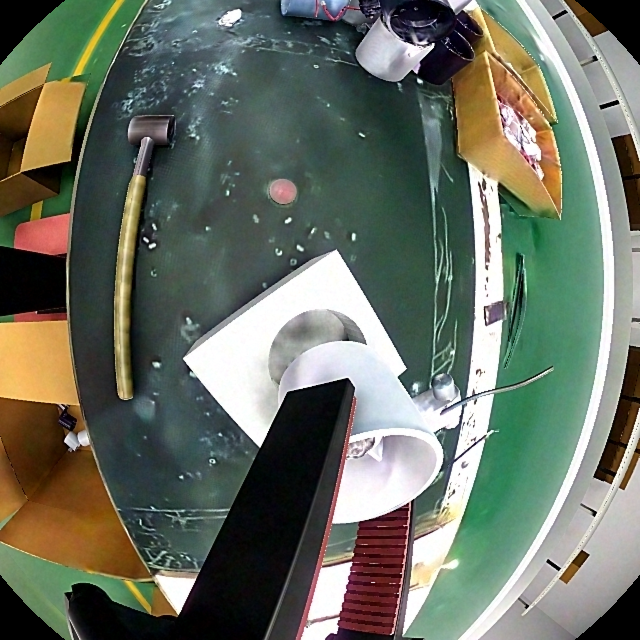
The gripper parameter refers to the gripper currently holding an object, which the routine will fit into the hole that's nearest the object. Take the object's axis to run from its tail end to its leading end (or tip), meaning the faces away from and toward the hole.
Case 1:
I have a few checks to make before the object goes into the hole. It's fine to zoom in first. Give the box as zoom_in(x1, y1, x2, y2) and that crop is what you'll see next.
zoom_in(200, 260, 470, 530)
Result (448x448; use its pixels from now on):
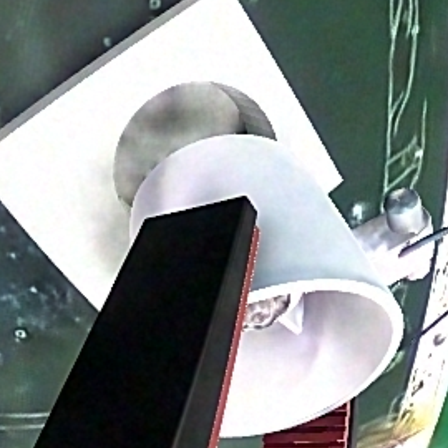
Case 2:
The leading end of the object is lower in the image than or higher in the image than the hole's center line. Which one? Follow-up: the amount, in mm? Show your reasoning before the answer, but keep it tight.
Leading end at (226, 218), hole at (200, 167)
Gap along the axis ≈ 22.3 mm
Pushed straight in, it lands at (203, 196)
Its miss has a component of 28.7 px down in the image
Scale that way ≈ 2.89 px/mm
Offset = 28.7 / 2.89 = 9.9 mm
=> 9.9 mm lower
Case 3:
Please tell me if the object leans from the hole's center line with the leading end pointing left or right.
Right
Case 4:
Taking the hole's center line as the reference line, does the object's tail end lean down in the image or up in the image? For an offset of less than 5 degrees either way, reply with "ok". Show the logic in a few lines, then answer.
Leading end at (226, 218)
50 mm back along its center line: (270, 357)
If it were straight, that would be at (314, 299)
The difference has a component of 58.0 px down in the image
At about 3.93 px/mm, that's 58.0 / 3.93 = 14.8 mm
Its tail end leans asin(14.8 / 50) = 17° that way, so its leading end points up in the image
=> Down
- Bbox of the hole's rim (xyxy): [113, 80, 278, 248]
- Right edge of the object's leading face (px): (315, 214)
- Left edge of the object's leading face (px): (129, 219)
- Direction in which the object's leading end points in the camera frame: [-0.14, -0.39, 0.91]
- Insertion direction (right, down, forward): [-0.29, -0.10, 0.95]
